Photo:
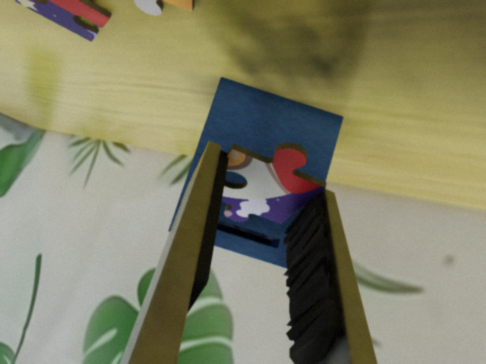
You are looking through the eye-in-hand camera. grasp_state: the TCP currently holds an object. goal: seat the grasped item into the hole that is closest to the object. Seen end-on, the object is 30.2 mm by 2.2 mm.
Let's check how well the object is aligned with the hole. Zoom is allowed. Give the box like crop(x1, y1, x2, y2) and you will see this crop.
crop(110, 90, 310, 290)
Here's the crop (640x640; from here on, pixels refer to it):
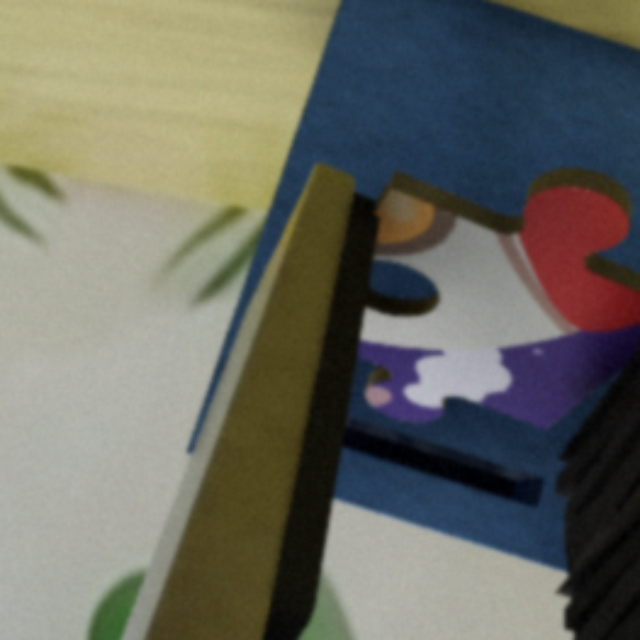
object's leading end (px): (392, 408)
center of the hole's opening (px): (421, 455)
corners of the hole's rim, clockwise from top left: (305, 402), (545, 478), (536, 508), (295, 431)
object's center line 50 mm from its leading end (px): (596, 191)
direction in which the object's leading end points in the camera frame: [-0.36, 0.44, 0.82]
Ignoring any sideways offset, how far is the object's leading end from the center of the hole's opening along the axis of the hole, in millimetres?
Can't tell exactly when looking along the axis: about 10 to 27 mm. A look from the side would settle it.
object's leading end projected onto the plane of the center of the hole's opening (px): (387, 415)
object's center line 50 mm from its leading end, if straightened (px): (424, 366)
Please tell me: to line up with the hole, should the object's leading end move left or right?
right
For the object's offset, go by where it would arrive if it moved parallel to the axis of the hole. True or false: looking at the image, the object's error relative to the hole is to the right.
False
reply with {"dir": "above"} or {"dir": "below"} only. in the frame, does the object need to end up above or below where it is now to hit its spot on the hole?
{"dir": "below"}
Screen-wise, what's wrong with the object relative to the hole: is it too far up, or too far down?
It's too far up on the screen.
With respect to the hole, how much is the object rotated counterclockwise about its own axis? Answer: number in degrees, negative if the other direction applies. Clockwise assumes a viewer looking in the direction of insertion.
0
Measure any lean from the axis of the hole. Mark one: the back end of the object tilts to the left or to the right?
right
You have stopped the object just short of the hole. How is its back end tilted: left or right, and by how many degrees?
Right, 17°
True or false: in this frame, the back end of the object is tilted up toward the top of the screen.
True
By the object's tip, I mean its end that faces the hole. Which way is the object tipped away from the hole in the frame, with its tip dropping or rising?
dropping
